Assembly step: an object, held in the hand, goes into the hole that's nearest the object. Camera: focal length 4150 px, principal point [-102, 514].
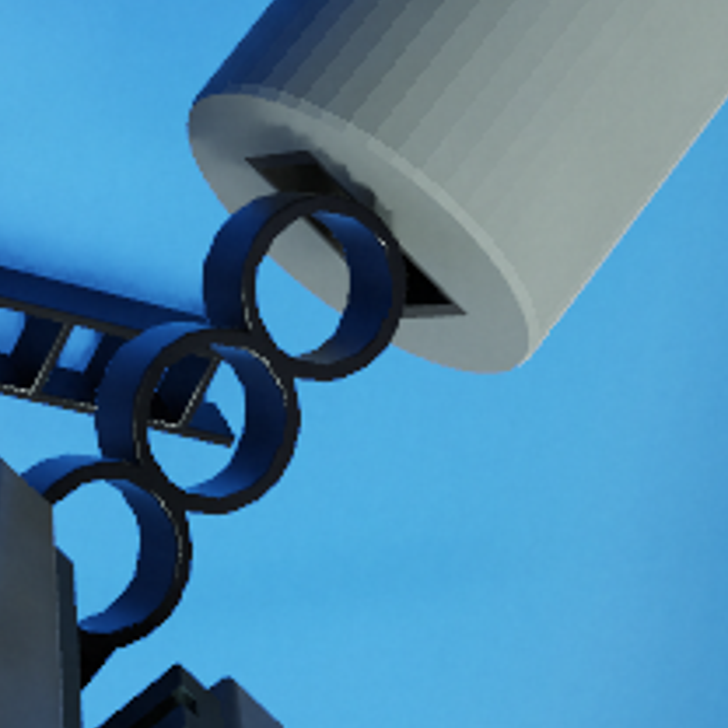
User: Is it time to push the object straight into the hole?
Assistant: Not yet. Tilt the object's back end 4 degrees towards the camera, pivoting on its leading end. Move the object 5 mm away from the camera. Then push it straight in.
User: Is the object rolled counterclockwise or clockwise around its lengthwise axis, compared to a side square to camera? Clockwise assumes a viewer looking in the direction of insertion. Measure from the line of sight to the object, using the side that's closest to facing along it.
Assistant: clockwise
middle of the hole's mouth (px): [355, 236]
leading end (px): [361, 216]
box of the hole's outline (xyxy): [259, 162, 452, 307]
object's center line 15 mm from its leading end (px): [185, 432]
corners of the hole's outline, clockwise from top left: [259, 169], [314, 162], [452, 304], [394, 307]
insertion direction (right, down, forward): [0.60, -0.76, 0.25]
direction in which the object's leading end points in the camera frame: [0.63, -0.76, 0.17]
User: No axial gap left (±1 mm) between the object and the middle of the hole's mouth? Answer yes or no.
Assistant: yes
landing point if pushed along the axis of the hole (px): [370, 204]
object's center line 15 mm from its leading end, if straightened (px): [193, 431]
